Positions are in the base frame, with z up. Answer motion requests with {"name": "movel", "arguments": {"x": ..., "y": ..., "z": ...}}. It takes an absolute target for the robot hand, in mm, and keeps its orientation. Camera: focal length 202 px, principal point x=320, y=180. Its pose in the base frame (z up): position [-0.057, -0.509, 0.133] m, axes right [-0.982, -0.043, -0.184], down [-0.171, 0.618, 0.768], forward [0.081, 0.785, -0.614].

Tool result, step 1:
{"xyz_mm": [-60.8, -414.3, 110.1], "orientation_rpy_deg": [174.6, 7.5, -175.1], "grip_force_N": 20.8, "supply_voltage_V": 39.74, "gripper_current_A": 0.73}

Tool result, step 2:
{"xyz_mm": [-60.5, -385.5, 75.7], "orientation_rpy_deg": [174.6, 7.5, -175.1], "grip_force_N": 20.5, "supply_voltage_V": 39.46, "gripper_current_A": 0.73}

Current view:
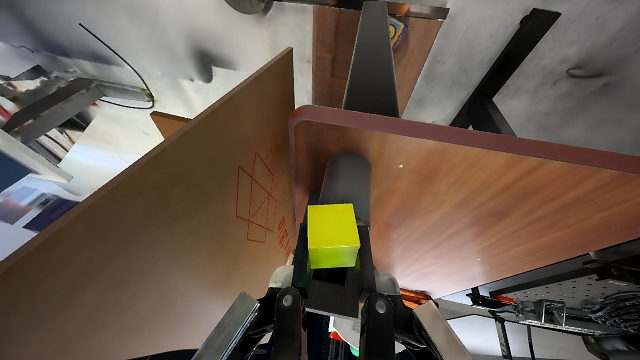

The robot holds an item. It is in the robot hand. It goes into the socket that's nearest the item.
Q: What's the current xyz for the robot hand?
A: [-60.5, -385.5, 75.7]
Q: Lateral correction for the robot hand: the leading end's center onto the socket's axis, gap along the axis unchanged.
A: {"name": "movel", "arguments": {"x": -60.5, "y": -385.5, "z": 72.9}}
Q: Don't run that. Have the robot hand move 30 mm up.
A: {"name": "movel", "arguments": {"x": -60.5, "y": -385.5, "z": 105.7}}
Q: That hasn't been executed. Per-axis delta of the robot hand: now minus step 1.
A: [0.3, 28.8, -34.4]
